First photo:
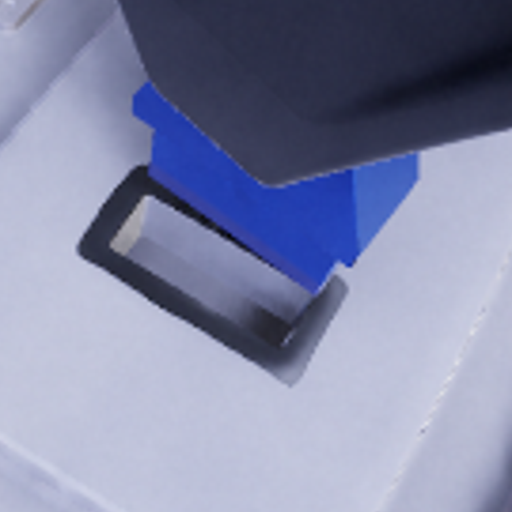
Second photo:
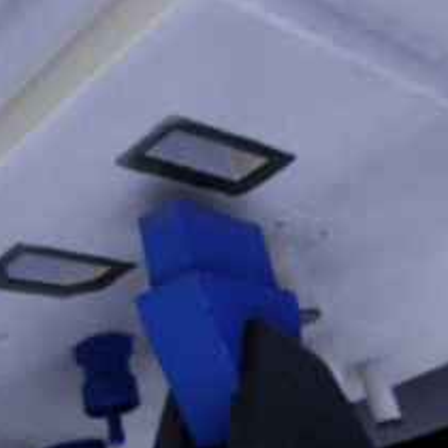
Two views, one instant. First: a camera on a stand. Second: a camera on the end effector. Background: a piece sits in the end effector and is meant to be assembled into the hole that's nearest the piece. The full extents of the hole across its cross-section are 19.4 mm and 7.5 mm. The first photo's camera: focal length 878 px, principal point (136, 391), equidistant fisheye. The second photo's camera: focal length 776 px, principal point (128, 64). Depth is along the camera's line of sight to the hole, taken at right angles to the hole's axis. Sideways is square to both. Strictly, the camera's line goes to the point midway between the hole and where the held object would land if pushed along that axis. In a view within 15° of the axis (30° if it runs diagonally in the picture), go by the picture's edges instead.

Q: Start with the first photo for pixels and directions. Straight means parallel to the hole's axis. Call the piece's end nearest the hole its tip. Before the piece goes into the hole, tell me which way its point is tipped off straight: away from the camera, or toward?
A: Toward
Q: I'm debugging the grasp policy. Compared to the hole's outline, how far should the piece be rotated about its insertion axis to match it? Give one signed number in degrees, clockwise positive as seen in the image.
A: -7°
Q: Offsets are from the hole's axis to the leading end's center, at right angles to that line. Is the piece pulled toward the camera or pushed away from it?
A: pushed
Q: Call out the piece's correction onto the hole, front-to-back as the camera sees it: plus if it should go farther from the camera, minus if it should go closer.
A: -3.2 mm
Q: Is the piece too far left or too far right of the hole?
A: right
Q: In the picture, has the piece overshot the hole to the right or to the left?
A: It has overshot to the right.
